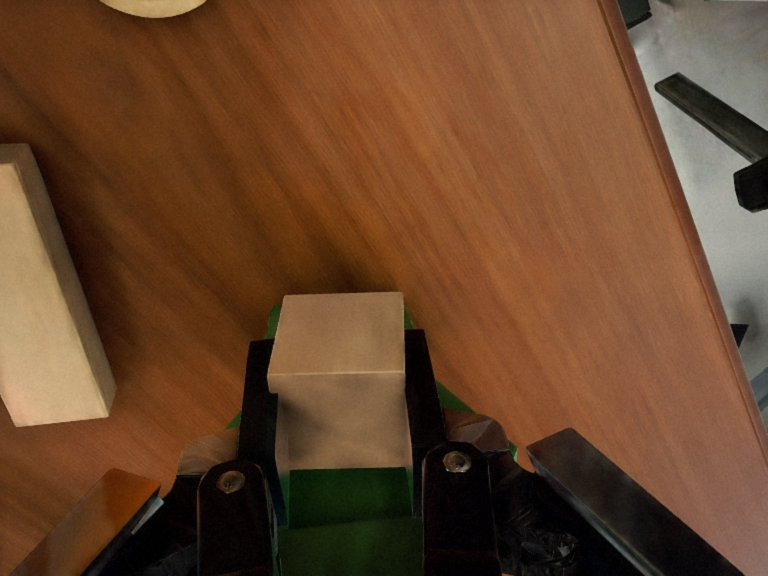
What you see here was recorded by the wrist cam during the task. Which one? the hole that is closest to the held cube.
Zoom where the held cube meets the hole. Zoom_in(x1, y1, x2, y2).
zoom_in(170, 256, 490, 576)
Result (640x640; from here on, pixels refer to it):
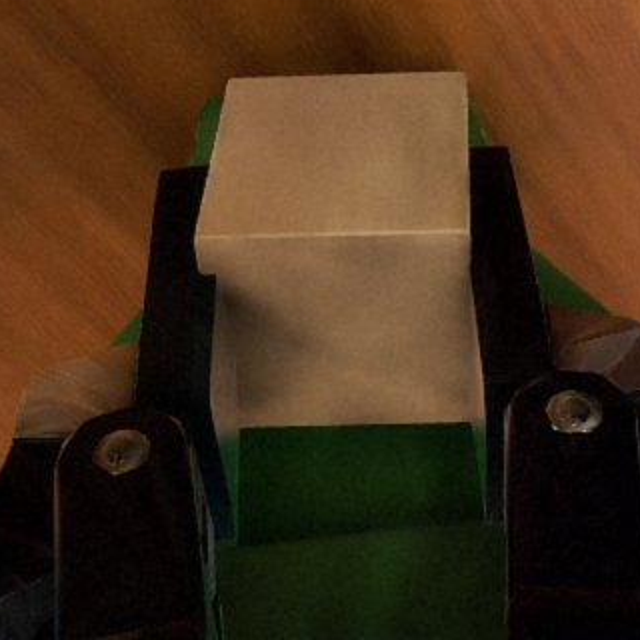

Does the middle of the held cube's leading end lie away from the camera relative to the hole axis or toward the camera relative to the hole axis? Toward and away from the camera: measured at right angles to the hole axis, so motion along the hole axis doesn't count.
Away

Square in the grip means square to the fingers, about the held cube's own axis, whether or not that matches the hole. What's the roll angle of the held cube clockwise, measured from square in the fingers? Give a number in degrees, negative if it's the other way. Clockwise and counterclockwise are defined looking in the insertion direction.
5

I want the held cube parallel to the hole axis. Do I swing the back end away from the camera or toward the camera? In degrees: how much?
Toward, 1°

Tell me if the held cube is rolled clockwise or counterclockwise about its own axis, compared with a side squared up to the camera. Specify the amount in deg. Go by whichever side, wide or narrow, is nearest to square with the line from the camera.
Clockwise, 7°

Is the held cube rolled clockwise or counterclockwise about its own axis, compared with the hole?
Clockwise

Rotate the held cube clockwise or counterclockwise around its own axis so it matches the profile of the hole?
Counterclockwise
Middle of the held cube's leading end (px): (356, 334)
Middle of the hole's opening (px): (358, 417)
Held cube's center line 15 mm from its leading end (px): (347, 240)
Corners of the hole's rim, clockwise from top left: (227, 331), (473, 305), (510, 516), (223, 549)
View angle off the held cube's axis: 45°
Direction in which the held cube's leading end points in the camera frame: [0.04, 0.83, 0.56]
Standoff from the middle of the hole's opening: 10.4 mm
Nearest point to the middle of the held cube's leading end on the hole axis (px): (351, 358)
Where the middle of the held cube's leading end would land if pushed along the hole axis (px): (363, 393)
